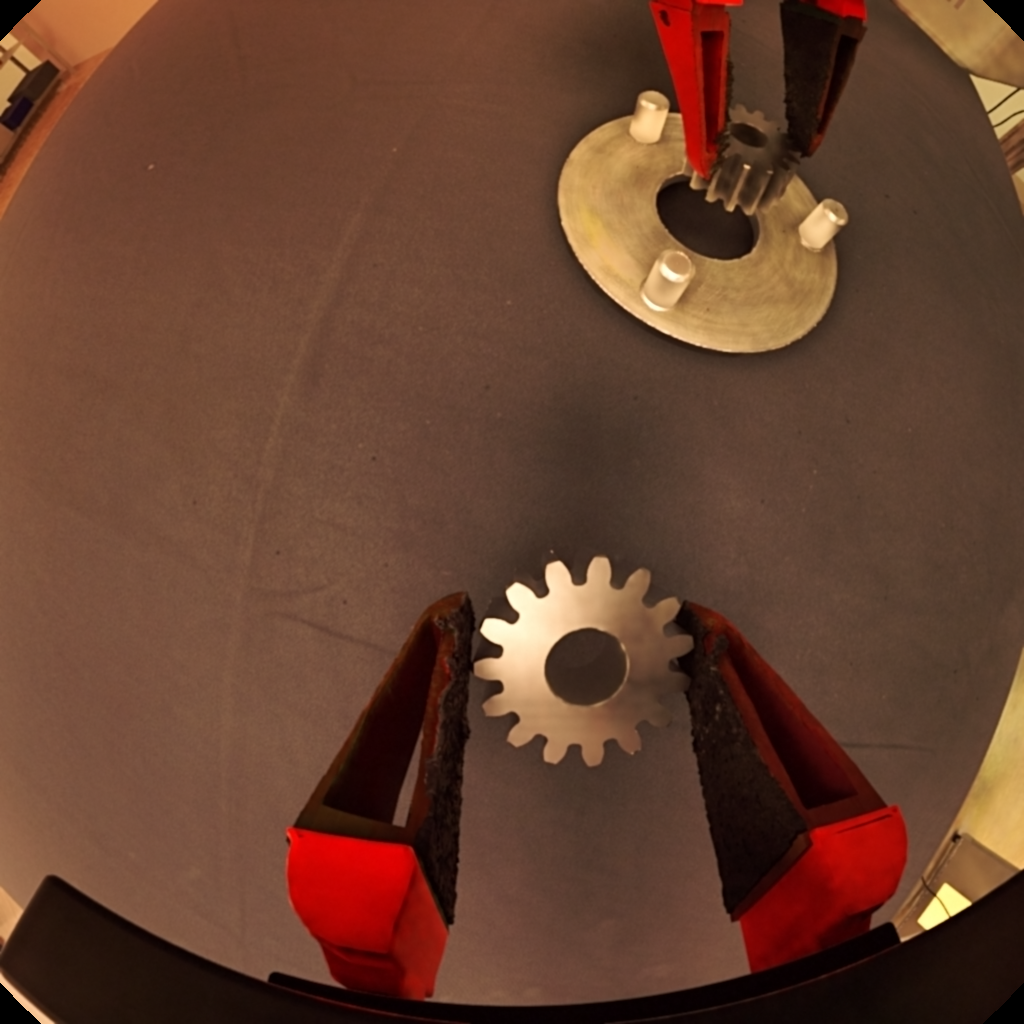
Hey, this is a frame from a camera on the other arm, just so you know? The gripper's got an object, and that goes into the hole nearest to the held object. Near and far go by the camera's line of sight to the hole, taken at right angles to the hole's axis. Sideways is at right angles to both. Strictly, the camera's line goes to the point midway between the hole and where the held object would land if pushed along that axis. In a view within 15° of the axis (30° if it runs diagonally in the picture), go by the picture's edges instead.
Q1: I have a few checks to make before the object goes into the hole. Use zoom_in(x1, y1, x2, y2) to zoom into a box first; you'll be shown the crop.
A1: zoom_in(600, 120, 840, 360)
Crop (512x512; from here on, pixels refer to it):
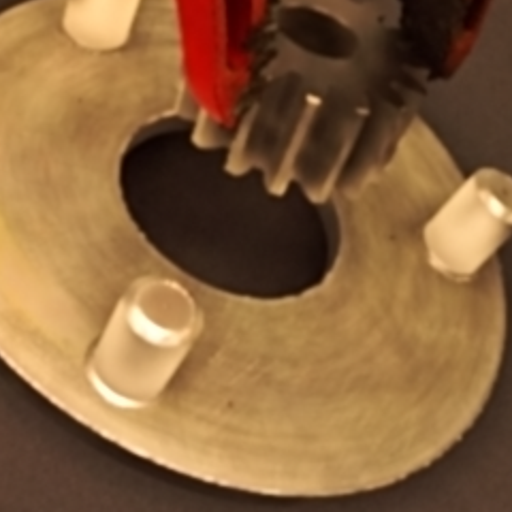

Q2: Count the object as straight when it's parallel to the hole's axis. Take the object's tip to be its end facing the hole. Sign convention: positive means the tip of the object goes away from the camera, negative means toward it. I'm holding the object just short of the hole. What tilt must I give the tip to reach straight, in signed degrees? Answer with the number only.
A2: 3

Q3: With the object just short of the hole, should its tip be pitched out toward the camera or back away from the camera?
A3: Back away from the camera

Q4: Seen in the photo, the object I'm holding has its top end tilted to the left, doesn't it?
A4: Yes

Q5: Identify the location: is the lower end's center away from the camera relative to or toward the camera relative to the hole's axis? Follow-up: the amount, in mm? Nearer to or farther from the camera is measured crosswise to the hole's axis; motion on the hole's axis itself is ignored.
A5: 0 mm

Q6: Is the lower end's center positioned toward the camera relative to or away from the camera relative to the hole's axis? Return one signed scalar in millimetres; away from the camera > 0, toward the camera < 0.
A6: 0

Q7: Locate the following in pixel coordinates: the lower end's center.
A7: (281, 123)

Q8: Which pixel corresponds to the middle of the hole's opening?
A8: (234, 198)

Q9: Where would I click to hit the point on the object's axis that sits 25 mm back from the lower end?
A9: (317, 31)

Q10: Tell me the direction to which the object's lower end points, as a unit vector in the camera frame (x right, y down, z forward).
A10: [0.09, 0.11, 0.99]

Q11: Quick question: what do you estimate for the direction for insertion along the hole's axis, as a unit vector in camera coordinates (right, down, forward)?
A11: [0.03, 0.01, 1.00]

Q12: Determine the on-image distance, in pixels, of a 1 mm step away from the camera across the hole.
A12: 3.2

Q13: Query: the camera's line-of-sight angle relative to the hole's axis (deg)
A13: 42°

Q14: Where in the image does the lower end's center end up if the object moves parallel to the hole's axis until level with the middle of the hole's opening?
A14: (236, 200)

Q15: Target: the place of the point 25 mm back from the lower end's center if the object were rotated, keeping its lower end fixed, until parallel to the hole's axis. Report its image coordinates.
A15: (329, 42)
